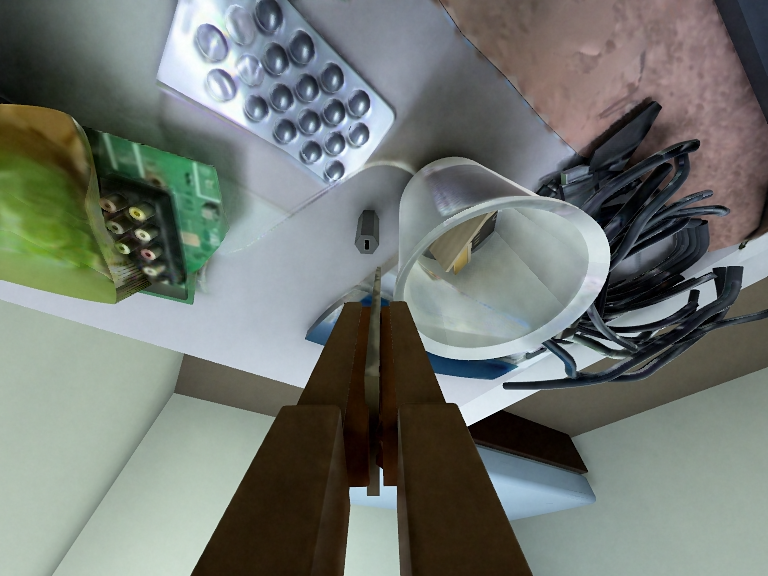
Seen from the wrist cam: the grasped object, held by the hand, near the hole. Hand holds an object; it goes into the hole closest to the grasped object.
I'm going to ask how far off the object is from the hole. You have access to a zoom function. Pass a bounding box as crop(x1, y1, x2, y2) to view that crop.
crop(320, 210, 440, 330)
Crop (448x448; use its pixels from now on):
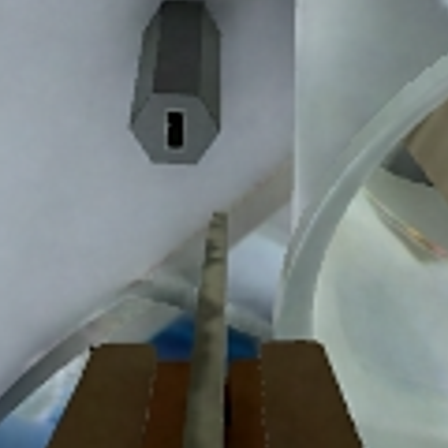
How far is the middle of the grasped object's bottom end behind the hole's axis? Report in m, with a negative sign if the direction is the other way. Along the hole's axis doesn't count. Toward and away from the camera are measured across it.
0.001
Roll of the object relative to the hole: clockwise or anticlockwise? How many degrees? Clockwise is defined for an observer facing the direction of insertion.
Unclear from this view: somewhere between 18° clockwise and 10° anticlockwise. I'd look again from closer, or from another side.
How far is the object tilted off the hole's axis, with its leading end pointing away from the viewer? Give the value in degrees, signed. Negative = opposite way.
23
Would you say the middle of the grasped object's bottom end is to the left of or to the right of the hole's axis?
Right
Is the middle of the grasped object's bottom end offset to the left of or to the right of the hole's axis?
Right
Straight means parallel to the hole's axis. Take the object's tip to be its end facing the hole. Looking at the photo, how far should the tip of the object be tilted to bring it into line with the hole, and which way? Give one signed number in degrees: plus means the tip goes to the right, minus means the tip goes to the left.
-2°
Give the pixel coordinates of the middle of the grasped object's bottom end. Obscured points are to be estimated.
[220, 214]
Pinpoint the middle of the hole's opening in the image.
[174, 130]
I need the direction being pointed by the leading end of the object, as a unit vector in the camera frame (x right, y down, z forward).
[-0.01, -0.28, 0.96]
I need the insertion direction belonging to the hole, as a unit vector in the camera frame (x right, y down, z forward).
[-0.01, -0.63, 0.77]
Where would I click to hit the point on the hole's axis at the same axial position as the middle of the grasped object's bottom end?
[168, 204]
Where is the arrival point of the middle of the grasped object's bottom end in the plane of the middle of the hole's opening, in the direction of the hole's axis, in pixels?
[220, 140]
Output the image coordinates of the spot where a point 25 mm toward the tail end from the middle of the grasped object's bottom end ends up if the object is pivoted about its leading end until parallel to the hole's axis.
[219, 327]
